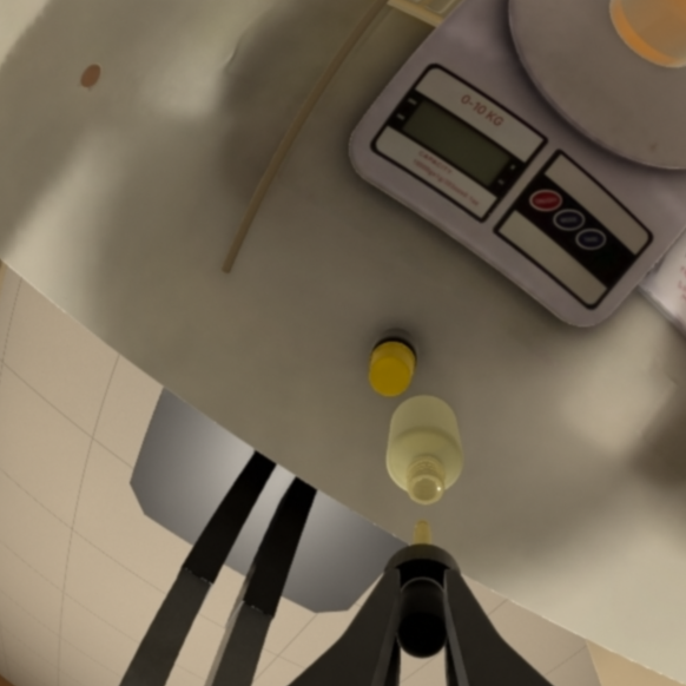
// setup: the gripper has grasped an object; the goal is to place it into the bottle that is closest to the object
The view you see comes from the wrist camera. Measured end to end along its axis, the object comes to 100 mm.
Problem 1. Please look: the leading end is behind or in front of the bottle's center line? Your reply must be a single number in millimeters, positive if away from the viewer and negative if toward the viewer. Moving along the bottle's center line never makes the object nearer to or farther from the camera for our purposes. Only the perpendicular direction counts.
5.6

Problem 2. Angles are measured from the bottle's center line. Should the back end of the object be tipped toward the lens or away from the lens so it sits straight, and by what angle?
Away from the lens, 20.8°

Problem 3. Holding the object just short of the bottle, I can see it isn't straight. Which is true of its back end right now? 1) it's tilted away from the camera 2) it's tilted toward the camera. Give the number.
2

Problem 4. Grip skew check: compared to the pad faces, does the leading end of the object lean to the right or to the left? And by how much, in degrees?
0.3° left

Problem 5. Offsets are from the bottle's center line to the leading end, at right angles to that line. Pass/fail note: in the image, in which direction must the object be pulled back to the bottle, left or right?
Right

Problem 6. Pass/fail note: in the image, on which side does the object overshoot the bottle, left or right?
Left
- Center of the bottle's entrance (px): (425, 489)
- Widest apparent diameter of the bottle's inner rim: 24 px
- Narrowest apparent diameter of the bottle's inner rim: 21 px
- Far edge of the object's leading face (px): (422, 530)
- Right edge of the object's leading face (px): (429, 524)
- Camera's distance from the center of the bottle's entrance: 20.5 cm
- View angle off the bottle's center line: 31.9°
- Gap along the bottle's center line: 19.5 mm
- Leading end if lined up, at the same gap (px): (426, 513)
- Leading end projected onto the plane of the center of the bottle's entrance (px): (422, 499)
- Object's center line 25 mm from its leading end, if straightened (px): (423, 563)
